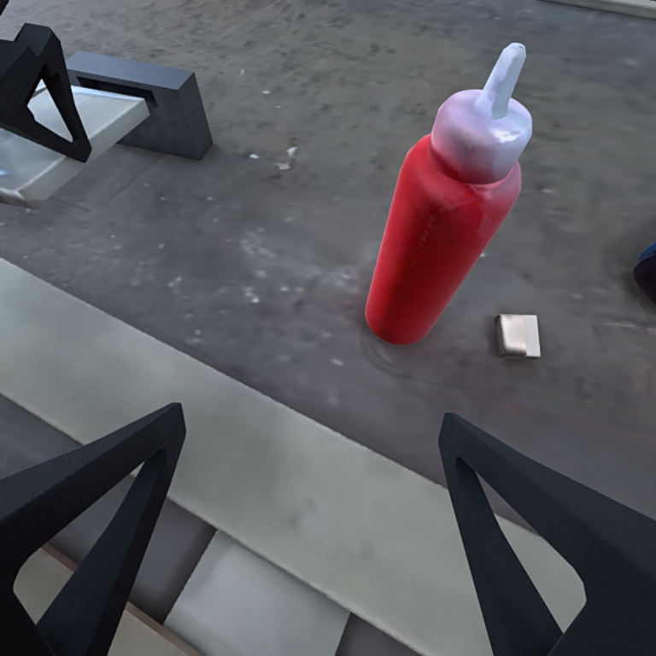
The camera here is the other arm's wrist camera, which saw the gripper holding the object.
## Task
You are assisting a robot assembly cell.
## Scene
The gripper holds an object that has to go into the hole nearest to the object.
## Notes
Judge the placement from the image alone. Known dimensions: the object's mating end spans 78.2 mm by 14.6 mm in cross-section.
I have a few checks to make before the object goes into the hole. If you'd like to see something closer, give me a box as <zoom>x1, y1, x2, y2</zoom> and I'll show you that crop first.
<zoom>0, 10, 230, 240</zoom>
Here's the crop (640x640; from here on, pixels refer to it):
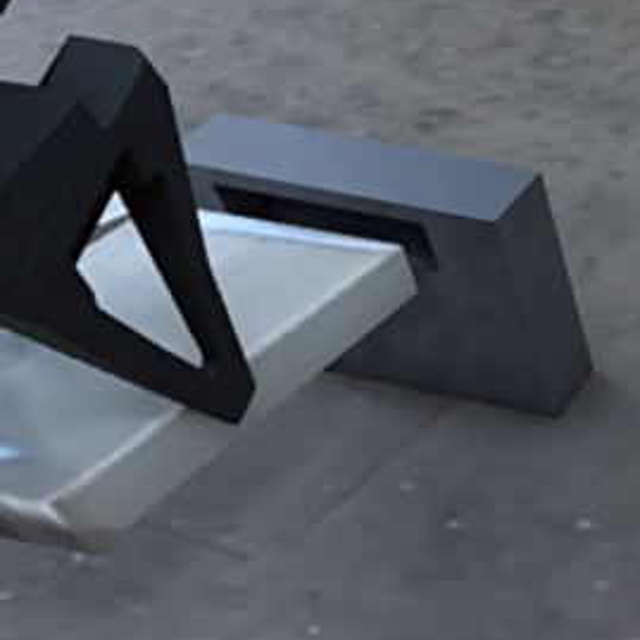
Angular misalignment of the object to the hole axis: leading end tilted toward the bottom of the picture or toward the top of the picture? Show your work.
Leading end at (307, 249)
50 mm back along its center line: (211, 316)
If it were straight, that would be at (218, 330)
The difference has a component of 15.2 px toward the top of the picture
At about 4.43 px/mm, that's 15.2 / 4.43 = 3.4 mm
Its rear end leans asin(3.4 / 50) = 4° that way, so its leading end points toward the bottom of the picture
=> Down
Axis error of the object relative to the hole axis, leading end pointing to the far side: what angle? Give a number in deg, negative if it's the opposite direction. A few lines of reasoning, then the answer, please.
Leading end at (307, 249)
50 mm back along its center line: (211, 316)
If it were straight, that would be at (218, 330)
The difference has a component of 4.6 px to the near side
At about 1.84 px/mm, that's 4.6 / 1.84 = 2.5 mm
Its rear end leans asin(2.5 / 50) = 3° that way, so its leading end points to the far side
=> 3
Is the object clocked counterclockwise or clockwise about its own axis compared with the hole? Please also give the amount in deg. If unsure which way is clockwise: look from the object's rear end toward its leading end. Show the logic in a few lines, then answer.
Across its leading end, its midline runs from (296, 224) to (317, 272)
Matched to the hole, that would run from (296, 224) to (317, 272)
So it's rolled about 0°
=> 0°
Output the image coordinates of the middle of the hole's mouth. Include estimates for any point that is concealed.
(327, 228)
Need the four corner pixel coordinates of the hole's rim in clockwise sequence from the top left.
(210, 182), (422, 223), (441, 272), (237, 232)
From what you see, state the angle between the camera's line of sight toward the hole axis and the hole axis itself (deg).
48°
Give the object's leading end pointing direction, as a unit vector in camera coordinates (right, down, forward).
[0.24, -0.80, 0.55]
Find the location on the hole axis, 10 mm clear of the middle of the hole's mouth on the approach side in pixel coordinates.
(311, 242)
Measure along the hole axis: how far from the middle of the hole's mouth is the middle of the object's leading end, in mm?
13.2 mm
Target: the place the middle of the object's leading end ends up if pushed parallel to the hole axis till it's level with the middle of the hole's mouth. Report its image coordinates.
(328, 229)
